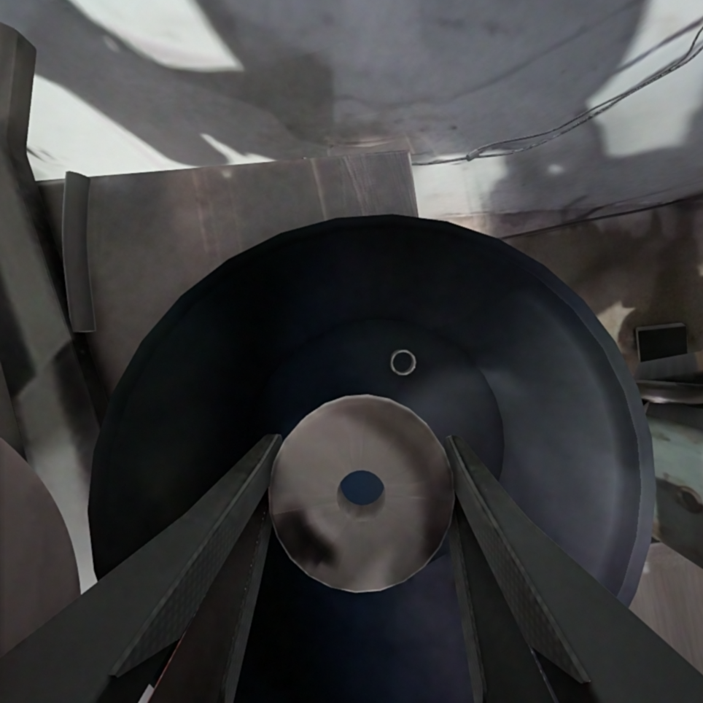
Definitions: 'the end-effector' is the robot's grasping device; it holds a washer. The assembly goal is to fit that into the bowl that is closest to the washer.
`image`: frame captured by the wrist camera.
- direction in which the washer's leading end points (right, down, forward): [0.00, 0.09, 1.00]
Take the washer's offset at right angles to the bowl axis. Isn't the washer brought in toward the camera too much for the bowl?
Yes
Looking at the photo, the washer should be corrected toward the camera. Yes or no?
No
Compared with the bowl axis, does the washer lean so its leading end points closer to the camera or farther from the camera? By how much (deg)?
farther, 6 degrees
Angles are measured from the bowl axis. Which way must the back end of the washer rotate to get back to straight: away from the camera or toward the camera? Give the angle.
Away from the camera, 6°
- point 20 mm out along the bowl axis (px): (402, 542)
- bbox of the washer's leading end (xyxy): [276, 394, 448, 573]
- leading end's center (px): (362, 482)
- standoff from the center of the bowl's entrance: 6.6 mm
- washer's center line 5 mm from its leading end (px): (361, 489)
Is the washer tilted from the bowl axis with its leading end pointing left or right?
right
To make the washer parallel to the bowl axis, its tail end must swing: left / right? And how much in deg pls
right, 3 degrees
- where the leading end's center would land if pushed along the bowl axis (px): (361, 471)
